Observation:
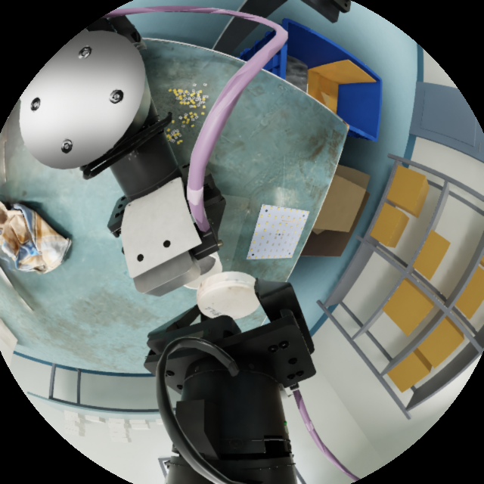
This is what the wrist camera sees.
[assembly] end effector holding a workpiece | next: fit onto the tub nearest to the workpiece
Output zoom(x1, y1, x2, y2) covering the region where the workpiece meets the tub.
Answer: zoom(140, 210, 260, 330)
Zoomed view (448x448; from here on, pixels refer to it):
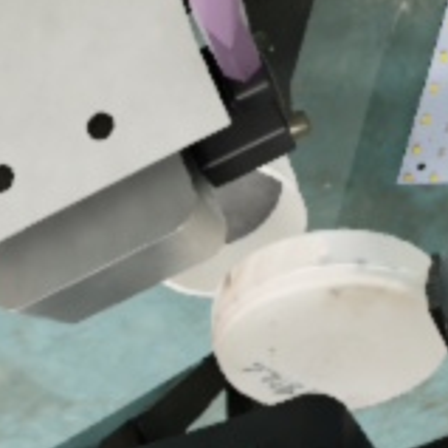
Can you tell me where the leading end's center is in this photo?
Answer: (329, 308)
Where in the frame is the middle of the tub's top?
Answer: (223, 233)
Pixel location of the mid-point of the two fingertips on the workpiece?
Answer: (343, 316)
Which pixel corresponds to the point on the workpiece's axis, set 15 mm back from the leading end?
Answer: (336, 354)
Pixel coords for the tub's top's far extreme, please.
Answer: (246, 290)
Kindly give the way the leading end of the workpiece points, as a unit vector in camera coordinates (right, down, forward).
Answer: [-0.15, -0.60, 0.79]
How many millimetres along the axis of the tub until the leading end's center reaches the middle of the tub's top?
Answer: 39.4 mm
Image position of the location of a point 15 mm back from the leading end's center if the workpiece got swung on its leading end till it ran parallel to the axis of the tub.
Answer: (348, 349)
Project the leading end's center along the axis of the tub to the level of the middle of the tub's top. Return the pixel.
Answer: (291, 217)
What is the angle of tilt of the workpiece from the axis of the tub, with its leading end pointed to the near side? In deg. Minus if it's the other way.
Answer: 3
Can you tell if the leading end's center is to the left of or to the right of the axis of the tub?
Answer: right
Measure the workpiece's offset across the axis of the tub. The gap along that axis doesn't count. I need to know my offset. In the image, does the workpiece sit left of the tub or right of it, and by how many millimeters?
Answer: Right of it, 21.5 mm
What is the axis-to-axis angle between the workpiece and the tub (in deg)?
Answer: 13°
